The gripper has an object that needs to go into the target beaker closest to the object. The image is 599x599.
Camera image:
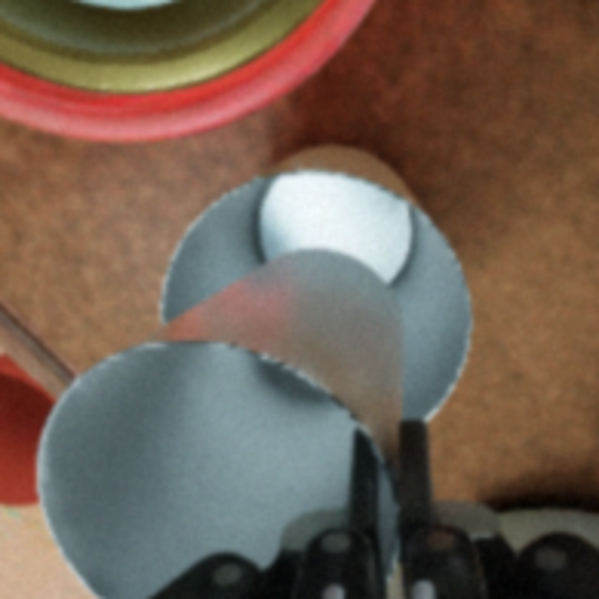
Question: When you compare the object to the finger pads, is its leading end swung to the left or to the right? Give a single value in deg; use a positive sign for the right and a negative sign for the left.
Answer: +6
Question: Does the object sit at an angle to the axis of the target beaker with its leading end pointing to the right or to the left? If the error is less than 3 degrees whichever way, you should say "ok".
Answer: right
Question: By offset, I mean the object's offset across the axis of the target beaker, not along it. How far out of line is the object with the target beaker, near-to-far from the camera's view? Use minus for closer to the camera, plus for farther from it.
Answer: -5.0 mm
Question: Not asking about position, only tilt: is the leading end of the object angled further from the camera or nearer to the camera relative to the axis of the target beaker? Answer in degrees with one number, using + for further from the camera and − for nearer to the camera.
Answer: +1
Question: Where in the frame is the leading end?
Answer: (321, 328)
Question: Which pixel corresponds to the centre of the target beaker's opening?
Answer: (315, 329)
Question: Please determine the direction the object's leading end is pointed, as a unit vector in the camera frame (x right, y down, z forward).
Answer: [0.15, -0.44, 0.89]
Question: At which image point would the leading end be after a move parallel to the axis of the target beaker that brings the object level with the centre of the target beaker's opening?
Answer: (323, 317)
